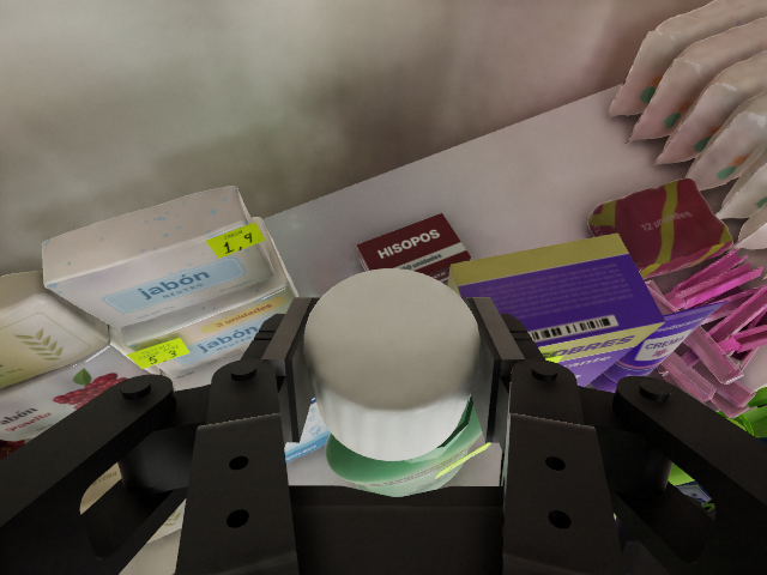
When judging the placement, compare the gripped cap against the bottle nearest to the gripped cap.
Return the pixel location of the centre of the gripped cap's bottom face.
(391, 389)

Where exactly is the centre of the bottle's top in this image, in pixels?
(415, 390)

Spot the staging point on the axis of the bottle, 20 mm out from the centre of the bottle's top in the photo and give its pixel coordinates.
(417, 372)

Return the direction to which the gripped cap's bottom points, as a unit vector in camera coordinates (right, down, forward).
[0.00, 0.59, 0.81]

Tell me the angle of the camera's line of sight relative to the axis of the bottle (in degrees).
14

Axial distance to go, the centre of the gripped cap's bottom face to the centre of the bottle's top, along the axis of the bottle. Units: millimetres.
Hard to tell when looking along the axis: about 2 to 18 mm. A look from the side would help.

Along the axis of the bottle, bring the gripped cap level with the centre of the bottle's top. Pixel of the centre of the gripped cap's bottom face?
(391, 397)

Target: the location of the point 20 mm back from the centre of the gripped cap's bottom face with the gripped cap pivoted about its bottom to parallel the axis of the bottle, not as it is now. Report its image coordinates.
(389, 369)

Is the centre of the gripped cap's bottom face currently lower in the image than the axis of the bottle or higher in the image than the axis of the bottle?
lower

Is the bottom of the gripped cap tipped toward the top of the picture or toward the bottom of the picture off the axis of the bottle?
down

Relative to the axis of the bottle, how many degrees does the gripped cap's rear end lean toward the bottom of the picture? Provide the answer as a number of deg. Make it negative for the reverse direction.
-9

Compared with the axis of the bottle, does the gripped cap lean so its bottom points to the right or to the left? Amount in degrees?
2 degrees left

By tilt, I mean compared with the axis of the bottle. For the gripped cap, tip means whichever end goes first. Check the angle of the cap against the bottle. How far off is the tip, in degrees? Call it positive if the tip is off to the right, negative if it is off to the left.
-2°
